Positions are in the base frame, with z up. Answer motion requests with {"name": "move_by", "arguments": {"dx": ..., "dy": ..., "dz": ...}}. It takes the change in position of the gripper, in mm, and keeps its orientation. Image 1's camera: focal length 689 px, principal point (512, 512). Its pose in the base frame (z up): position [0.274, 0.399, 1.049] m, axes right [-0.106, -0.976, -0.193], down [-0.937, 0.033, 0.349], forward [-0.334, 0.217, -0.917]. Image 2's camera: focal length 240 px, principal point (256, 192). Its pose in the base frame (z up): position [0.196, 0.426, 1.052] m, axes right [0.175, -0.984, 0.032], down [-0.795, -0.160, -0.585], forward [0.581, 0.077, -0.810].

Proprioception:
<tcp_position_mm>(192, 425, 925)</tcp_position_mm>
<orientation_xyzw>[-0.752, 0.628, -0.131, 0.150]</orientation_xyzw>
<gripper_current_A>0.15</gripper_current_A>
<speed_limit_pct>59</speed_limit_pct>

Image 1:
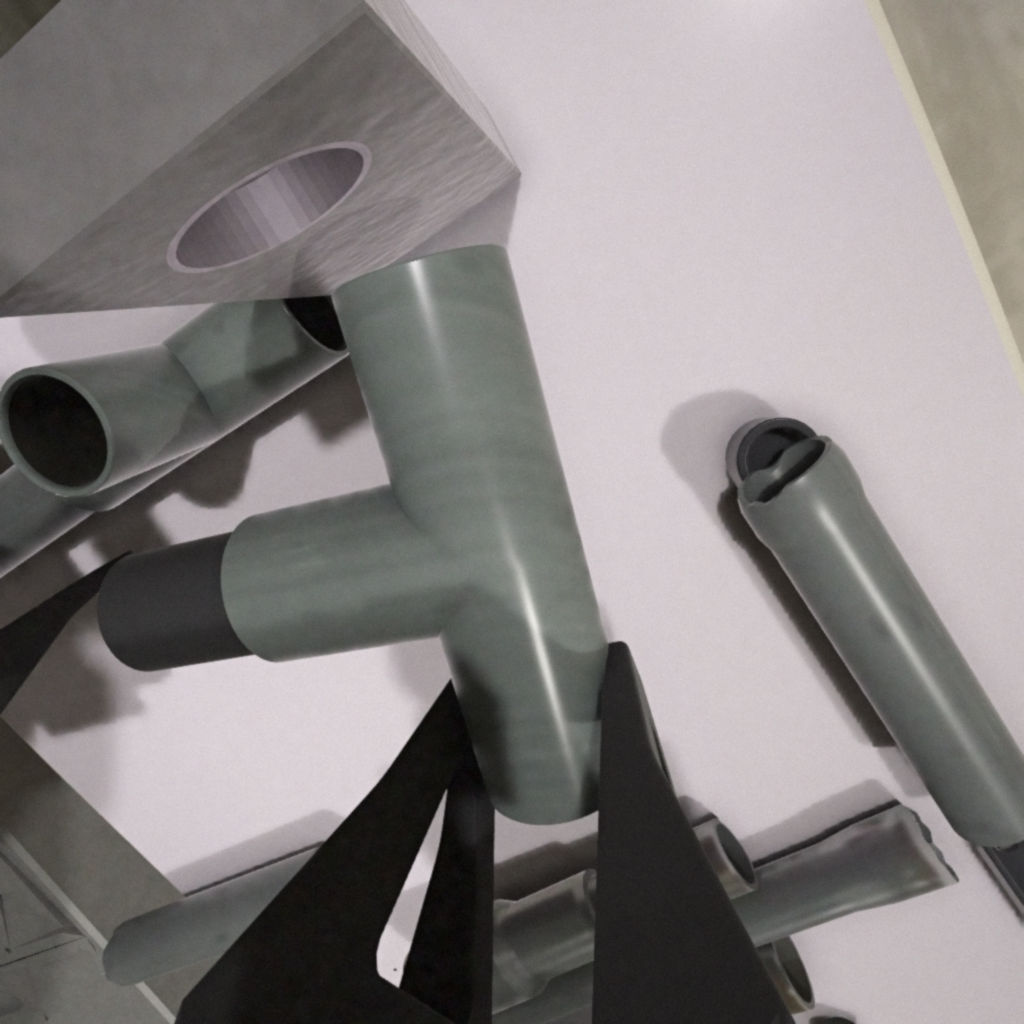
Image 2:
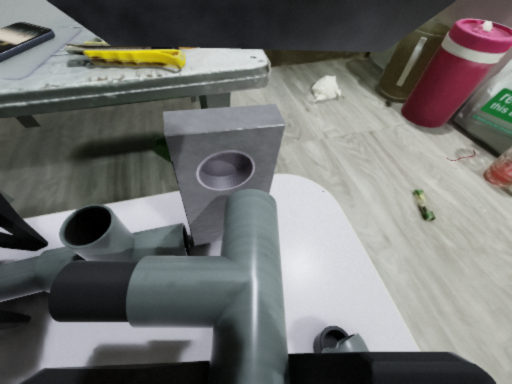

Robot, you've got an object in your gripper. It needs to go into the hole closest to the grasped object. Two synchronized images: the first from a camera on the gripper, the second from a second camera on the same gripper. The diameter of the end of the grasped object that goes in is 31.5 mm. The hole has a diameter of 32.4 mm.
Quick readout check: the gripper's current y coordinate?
425 mm
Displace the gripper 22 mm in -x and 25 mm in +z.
{"name": "move_by", "arguments": {"dx": -22, "dy": 0, "dz": 25}}
